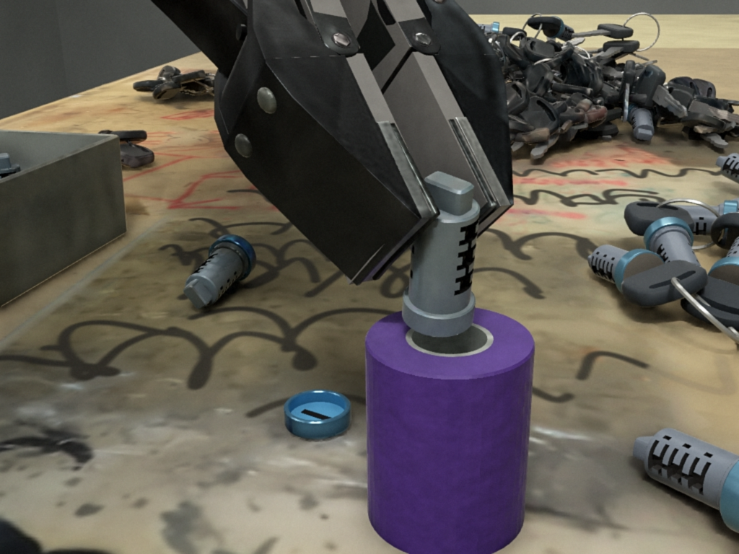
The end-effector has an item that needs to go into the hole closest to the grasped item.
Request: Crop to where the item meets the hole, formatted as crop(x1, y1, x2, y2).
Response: crop(270, 140, 600, 470)
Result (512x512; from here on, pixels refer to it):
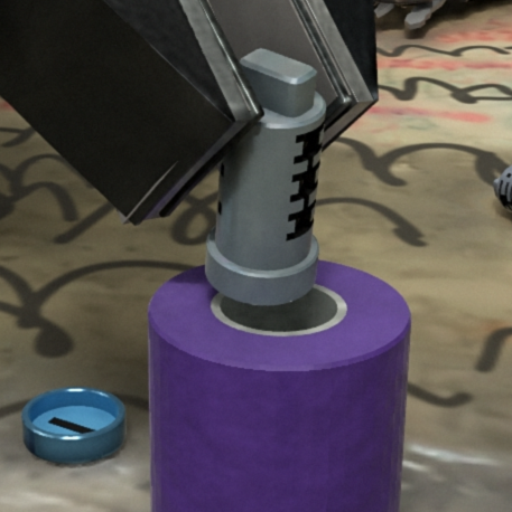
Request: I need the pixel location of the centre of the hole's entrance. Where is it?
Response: [278, 305]
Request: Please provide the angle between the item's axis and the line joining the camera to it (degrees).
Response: 54 deg
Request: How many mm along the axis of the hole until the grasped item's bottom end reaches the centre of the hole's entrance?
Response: 4 mm
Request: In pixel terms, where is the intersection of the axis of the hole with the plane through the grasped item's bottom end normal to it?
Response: [279, 278]
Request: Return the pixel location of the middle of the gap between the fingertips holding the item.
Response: [241, 151]
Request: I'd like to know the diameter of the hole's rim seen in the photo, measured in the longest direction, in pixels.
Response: 118 px
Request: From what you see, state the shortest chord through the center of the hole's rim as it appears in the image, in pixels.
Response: 49 px
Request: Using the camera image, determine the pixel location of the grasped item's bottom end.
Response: [260, 273]
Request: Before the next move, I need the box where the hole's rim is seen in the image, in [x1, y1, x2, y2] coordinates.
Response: [220, 282, 337, 331]
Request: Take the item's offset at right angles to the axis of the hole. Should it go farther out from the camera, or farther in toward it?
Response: Farther in toward the camera, 1 mm.
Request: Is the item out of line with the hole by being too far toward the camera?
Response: No
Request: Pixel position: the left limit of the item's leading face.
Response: [204, 269]
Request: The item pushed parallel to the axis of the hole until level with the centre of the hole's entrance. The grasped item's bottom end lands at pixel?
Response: [259, 301]
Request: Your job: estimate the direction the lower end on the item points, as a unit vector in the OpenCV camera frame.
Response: [-0.03, 0.83, 0.55]
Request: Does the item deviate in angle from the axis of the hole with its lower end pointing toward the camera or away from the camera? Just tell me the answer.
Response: away
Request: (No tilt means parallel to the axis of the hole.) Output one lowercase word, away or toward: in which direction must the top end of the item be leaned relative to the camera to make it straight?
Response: away
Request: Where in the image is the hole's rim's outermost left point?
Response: [219, 304]
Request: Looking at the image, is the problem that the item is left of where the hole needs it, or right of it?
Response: It's left of it.
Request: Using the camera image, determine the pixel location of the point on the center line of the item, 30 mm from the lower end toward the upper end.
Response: [277, 70]
